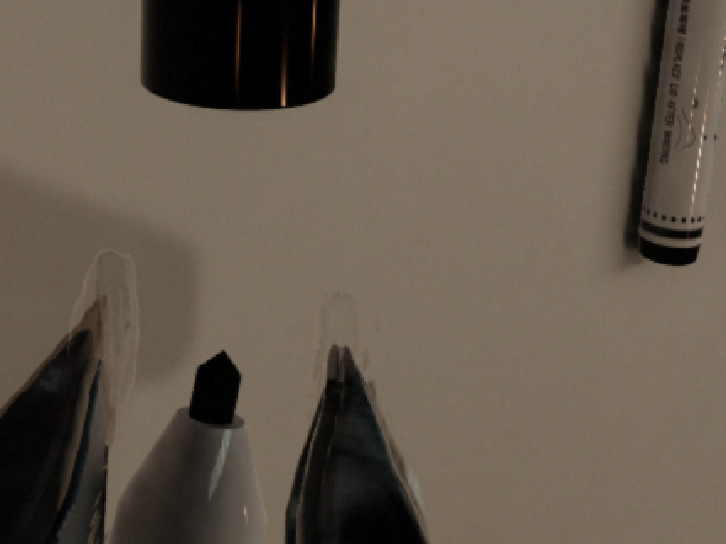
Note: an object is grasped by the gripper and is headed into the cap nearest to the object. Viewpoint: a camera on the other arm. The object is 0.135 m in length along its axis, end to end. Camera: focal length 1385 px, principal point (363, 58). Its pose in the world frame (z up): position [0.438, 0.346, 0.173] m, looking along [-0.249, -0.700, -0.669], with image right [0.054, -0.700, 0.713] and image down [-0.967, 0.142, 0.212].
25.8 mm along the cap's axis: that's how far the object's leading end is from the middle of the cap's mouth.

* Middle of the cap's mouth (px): (238, 82)
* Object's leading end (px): (223, 349)
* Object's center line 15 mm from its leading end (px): (191, 518)
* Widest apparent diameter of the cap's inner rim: 175 px
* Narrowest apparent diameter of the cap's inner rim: 48 px
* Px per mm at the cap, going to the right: 12.9
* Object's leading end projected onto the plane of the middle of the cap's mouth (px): (234, 62)
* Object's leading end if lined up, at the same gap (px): (227, 383)

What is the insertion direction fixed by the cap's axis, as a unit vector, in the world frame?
[1.00, 0.00, 0.01]

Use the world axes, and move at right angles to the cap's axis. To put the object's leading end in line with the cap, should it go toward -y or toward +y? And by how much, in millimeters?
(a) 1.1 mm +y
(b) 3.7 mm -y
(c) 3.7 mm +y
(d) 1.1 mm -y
c

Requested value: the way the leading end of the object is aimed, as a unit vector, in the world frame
[0.97, -0.26, -0.05]

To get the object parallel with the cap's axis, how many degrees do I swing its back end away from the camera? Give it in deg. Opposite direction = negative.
12

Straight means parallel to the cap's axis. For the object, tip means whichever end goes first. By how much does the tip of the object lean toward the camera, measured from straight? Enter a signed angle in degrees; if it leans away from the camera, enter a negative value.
-12°

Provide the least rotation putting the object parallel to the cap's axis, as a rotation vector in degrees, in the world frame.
[0, -4, 15]

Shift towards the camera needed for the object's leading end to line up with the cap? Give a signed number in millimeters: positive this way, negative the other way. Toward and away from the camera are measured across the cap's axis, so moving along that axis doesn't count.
6.1

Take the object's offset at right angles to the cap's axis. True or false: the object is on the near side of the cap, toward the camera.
False

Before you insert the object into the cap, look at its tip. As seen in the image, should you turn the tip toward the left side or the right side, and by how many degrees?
The left side, 9 degrees
